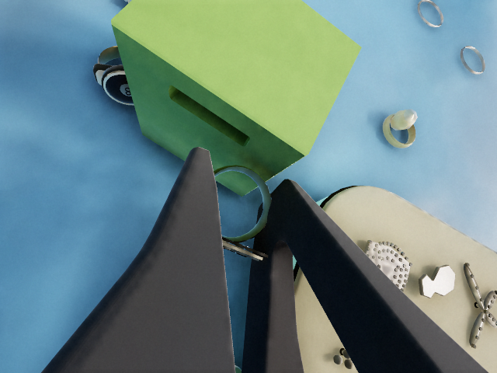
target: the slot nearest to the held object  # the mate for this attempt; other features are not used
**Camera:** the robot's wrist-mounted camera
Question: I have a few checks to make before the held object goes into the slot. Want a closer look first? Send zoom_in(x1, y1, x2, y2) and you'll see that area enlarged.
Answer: zoom_in(90, 40, 320, 270)
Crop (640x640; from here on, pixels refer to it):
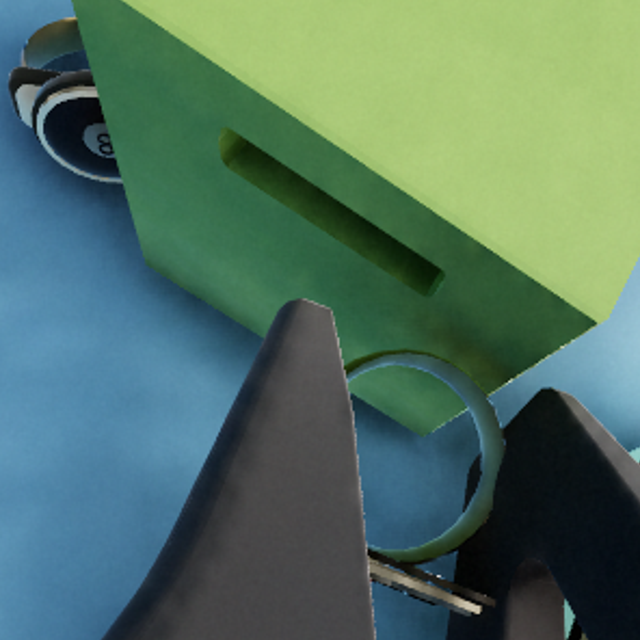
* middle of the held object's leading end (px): (442, 360)
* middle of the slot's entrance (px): (332, 217)
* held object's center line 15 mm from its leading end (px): (382, 508)
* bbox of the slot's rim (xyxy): [217, 120, 451, 301]
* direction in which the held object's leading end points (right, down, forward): [0.37, -0.91, 0.22]
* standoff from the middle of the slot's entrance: 1 mm
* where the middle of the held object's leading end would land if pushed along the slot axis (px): (449, 349)
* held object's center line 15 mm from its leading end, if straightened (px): (363, 497)
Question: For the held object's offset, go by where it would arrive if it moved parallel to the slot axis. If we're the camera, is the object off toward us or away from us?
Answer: away from us
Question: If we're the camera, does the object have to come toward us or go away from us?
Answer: toward us
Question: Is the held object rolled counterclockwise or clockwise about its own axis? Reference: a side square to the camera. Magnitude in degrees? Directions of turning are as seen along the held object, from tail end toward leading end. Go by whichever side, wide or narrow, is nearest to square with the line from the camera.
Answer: clockwise, 17°
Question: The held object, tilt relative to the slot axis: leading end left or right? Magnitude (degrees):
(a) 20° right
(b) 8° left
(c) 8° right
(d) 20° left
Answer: b
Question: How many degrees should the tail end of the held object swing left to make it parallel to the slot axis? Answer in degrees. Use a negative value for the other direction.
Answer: 8
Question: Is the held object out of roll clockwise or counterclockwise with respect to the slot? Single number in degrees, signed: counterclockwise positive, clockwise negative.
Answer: -8
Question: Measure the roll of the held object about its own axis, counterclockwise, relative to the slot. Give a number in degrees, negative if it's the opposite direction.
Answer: -8
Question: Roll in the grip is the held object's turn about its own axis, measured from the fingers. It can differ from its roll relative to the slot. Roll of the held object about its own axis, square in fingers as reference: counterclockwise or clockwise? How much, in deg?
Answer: counterclockwise, 3°
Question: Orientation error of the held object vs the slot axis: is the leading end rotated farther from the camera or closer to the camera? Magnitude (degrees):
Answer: closer, 5°
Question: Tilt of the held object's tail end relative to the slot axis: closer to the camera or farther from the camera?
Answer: farther
